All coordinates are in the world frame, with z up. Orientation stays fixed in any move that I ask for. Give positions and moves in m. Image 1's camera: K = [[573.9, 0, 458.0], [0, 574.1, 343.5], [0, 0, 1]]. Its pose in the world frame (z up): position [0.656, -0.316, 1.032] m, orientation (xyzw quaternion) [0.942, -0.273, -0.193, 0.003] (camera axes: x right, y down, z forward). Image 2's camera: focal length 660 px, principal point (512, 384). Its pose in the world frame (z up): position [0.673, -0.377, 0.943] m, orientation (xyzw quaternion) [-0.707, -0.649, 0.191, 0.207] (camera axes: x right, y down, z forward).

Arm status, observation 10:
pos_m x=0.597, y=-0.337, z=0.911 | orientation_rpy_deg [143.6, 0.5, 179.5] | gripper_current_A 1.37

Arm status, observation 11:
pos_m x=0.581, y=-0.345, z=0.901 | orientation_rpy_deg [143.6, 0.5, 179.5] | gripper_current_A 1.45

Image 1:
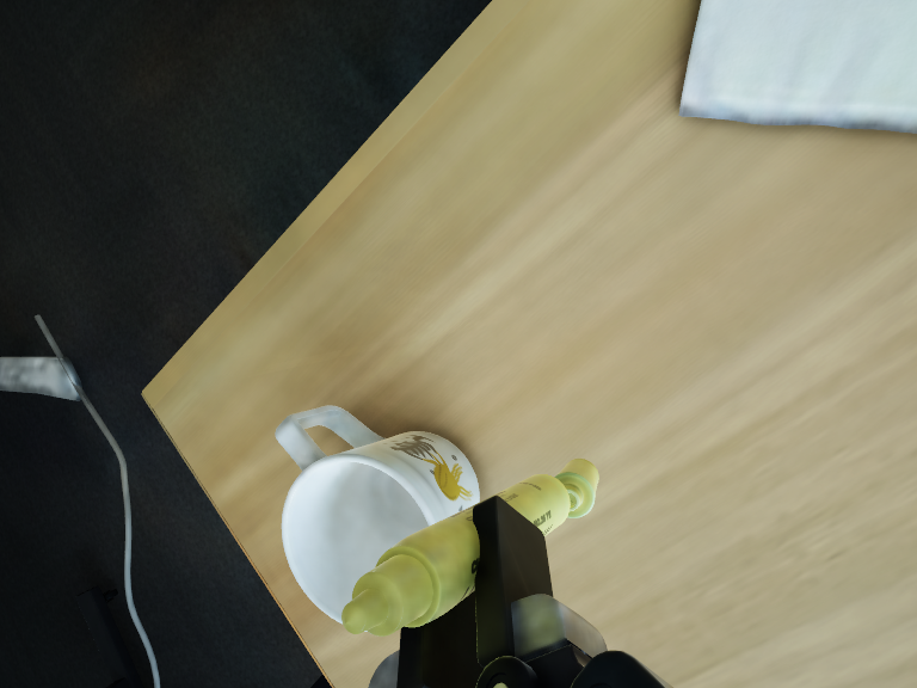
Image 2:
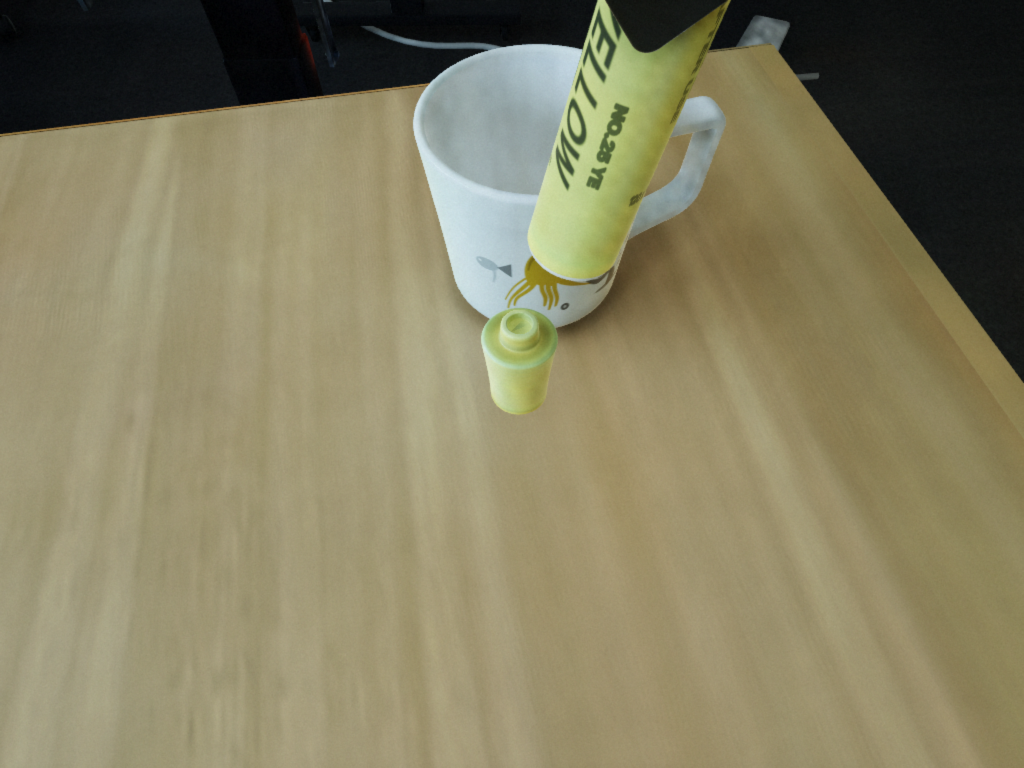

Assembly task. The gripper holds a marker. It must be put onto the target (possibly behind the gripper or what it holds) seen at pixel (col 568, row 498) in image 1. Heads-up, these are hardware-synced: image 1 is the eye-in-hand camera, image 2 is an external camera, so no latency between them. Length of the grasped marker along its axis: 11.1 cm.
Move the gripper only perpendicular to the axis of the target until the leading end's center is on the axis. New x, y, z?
x=0.578, y=-0.355, z=0.901

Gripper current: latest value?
1.45 A

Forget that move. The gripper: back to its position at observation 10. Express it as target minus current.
x=0.016, y=0.008, z=0.010
